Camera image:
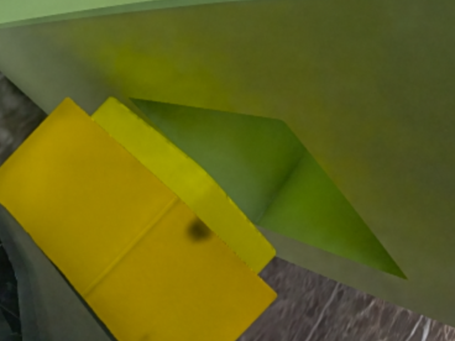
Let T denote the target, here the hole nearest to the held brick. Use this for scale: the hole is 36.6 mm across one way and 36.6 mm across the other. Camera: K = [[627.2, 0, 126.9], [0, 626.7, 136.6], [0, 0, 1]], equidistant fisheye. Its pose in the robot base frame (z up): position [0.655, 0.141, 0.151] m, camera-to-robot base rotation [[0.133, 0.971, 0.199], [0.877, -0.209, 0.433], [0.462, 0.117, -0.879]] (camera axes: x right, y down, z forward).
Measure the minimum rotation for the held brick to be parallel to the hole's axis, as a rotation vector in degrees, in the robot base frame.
[-9, -7, 1]

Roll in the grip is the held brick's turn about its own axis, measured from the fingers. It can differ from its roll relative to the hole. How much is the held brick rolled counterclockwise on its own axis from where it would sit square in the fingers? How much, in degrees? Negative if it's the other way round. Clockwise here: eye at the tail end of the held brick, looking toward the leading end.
-13

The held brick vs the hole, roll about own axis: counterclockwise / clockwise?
Clockwise

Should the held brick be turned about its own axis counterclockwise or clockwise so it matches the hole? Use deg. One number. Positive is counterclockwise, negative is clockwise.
+14

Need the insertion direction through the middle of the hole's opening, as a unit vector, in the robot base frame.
[-0.63, 0.78, 0.00]

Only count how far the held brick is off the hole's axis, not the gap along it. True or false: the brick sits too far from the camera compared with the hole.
True

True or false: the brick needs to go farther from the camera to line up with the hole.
False

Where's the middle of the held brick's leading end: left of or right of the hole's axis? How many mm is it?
Left, 10 mm

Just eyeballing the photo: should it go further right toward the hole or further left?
It should go further right.

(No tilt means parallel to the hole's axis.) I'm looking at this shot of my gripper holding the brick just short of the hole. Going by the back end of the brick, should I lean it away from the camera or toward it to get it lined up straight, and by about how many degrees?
Toward the camera, 9°

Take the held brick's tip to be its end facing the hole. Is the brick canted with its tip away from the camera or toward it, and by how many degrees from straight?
Tip toward the camera, 9°

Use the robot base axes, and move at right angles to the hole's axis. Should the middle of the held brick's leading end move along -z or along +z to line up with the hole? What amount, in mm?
+z, 7 mm

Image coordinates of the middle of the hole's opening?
x=265, y=186

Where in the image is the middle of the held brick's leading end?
x=194, y=174

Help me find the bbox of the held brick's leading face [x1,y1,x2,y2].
[104, 89, 283, 258]

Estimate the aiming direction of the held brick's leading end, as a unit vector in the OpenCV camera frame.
[0.69, -0.72, 0.04]

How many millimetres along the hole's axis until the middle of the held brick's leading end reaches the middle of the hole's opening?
4 mm

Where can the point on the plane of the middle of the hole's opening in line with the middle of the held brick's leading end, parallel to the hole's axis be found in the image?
x=210, y=151
